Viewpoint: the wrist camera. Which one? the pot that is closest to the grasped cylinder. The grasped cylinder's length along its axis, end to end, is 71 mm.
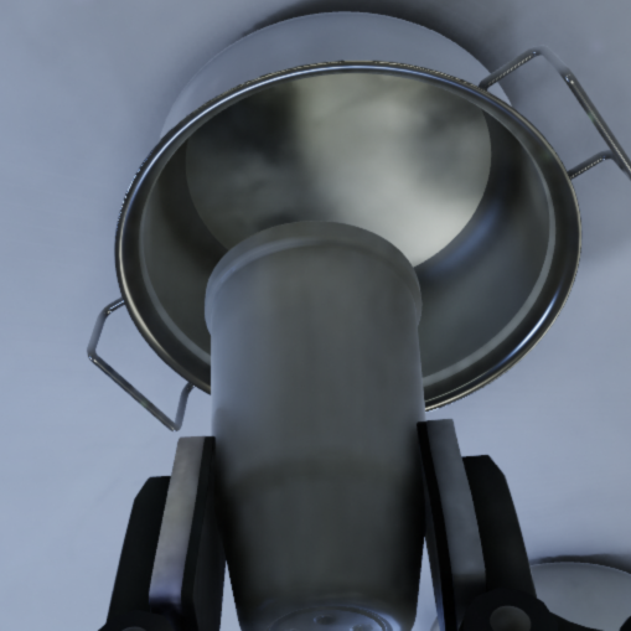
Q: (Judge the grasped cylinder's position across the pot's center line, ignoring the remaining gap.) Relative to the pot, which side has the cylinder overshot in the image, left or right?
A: Left
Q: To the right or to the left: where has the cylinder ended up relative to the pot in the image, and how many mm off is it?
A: To the left, 8.1 mm
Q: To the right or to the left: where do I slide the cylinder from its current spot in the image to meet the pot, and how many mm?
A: To the right, 8.1 mm
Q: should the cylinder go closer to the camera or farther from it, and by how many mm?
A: closer to the camera, 4.3 mm
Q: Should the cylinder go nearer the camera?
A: Yes
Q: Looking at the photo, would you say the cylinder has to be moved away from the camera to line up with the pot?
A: No
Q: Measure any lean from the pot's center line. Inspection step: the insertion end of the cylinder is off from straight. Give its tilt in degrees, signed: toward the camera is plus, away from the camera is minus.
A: 6°
